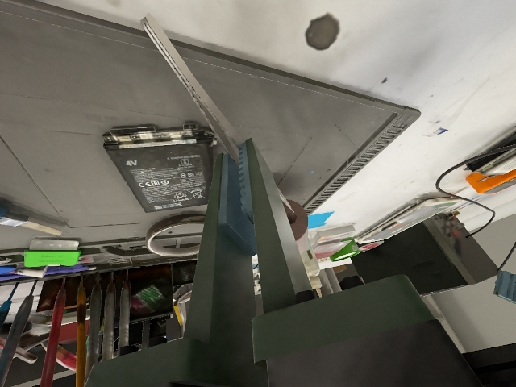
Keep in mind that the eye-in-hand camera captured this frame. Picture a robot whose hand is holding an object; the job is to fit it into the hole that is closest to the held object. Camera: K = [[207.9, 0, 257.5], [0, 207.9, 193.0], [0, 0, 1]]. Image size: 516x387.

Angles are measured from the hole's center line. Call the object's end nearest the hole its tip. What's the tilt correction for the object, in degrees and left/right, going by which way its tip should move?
10° left

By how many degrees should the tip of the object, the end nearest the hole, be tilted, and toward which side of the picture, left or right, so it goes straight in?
10° to the left

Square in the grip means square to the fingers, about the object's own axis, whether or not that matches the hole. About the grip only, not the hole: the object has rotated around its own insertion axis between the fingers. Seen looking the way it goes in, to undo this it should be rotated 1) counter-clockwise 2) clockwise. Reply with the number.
1

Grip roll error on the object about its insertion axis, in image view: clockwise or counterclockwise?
clockwise

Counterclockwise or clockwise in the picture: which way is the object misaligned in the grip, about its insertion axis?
clockwise

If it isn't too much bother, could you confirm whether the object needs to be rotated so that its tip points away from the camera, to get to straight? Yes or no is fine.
Yes

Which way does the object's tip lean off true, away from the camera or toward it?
Toward

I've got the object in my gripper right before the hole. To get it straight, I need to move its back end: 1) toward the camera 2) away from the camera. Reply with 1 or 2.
1
